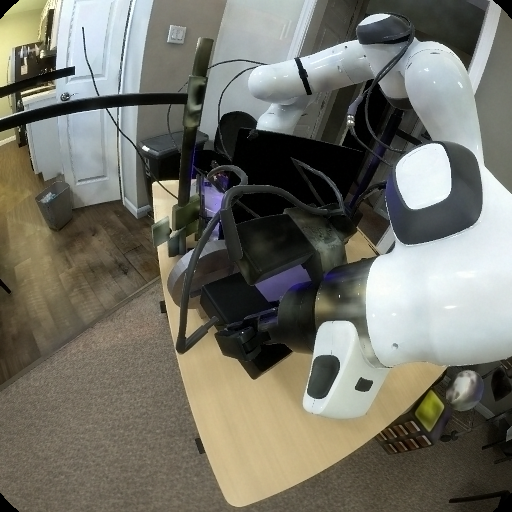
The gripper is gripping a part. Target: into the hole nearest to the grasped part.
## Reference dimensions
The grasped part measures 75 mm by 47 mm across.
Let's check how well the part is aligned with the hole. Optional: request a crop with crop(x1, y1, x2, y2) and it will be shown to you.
crop(160, 230, 350, 420)
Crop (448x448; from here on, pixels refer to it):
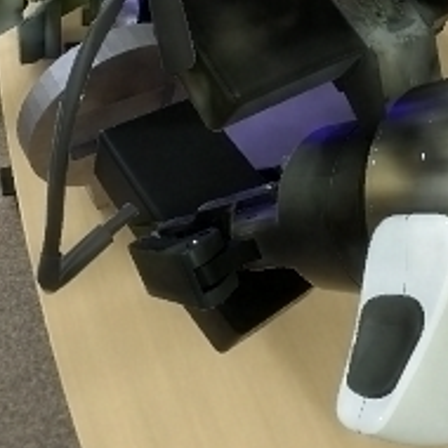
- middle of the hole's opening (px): (123,122)
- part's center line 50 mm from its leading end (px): (185,190)
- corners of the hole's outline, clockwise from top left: (72,117), (176,81), (166,126), (71,162)
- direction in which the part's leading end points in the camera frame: [-0.59, -0.68, 0.45]
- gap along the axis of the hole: 15.7 mm
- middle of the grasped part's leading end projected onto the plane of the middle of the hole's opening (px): (130,114)
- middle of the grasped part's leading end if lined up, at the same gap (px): (134,139)
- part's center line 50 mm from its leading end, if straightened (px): (183,189)

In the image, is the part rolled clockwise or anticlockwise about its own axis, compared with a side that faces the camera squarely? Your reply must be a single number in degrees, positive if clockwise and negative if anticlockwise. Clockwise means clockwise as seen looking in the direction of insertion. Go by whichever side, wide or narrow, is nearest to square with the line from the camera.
29

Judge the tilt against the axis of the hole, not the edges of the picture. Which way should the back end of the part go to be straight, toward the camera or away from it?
Toward the camera, by 3°.

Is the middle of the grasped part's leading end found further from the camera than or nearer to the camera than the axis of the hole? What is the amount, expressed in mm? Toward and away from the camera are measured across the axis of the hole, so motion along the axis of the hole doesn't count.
Hard to tell from this view: probably between 10.0 mm nearer and 3.0 mm further. A closer look or another angle would help.
